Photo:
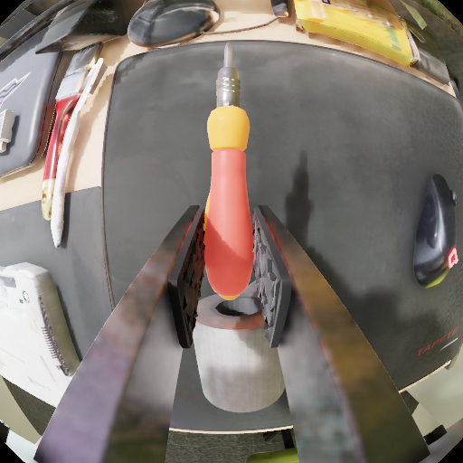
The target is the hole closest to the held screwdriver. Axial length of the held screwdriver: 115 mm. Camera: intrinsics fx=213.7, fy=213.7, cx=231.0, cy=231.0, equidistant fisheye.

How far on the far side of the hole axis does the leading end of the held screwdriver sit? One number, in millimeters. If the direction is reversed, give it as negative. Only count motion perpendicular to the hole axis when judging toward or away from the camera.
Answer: -11.7
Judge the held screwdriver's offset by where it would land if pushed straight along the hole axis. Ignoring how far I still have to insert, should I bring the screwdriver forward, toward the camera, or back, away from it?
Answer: I should bring it back.
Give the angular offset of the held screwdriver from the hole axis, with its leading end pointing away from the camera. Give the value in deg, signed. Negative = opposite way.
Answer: 10.2
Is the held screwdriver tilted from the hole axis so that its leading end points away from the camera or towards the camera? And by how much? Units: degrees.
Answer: away, 10.2°
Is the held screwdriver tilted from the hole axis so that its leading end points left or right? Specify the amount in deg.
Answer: left, 3.5°
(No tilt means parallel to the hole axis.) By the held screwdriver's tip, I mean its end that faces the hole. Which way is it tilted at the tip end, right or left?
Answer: left
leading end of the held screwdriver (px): x=229, y=297
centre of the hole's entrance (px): x=238, y=306
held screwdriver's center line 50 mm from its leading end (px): x=228, y=183
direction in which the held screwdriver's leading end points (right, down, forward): [0.00, 0.97, 0.23]
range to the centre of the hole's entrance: 11.3 cm
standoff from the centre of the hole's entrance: 9.6 mm
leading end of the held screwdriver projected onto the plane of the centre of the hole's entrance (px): x=230, y=316
